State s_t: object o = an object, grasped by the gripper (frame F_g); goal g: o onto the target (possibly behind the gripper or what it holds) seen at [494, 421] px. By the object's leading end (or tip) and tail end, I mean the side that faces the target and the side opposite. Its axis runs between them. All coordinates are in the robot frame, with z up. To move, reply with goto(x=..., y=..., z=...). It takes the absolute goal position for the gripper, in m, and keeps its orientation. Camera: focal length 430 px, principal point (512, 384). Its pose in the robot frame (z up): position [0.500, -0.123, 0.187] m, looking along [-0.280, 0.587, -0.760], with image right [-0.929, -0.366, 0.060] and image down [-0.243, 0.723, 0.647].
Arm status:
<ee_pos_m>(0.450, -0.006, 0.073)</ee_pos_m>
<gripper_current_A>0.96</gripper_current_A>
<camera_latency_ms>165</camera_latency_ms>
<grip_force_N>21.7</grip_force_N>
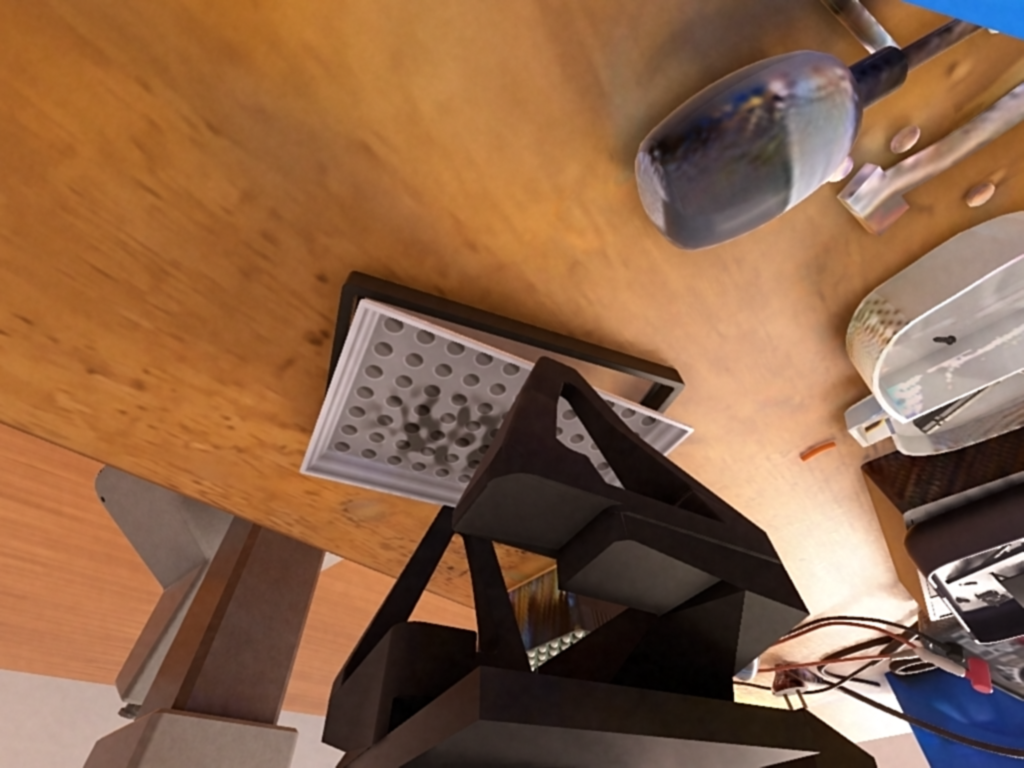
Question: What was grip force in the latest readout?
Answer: 21.7 N
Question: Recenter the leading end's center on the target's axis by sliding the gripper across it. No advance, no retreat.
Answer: goto(x=0.448, y=0.000, z=0.073)
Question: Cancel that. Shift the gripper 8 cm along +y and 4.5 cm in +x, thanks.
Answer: goto(x=0.495, y=0.074, z=0.073)
